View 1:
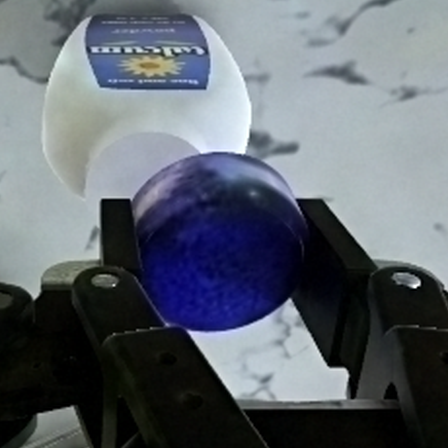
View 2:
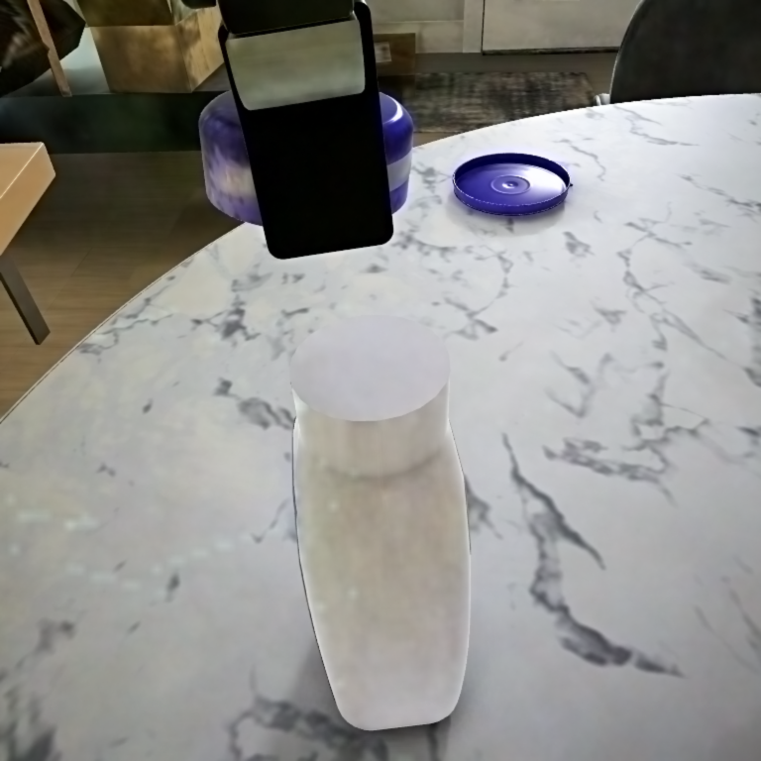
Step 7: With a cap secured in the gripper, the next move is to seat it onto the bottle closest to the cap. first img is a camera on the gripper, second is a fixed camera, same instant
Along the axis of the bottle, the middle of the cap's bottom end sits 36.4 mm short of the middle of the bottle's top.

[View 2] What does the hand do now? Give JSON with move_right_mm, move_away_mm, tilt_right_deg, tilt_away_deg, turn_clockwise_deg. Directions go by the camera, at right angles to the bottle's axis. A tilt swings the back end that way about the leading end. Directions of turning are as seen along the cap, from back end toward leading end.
{"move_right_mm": 8.5, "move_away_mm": -12.6, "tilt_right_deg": -6, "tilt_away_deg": -4, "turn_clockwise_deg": 0}
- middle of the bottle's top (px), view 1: (148, 192)
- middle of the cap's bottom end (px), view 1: (208, 227)
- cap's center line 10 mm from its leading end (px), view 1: (215, 252)
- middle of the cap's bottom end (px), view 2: (308, 189)
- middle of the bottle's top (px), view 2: (369, 362)
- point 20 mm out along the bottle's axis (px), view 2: (362, 288)
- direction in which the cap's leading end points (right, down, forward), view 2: [-0.05, 0.79, 0.62]
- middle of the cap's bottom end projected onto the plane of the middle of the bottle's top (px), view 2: (328, 332)
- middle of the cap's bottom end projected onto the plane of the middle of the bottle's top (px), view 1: (196, 165)
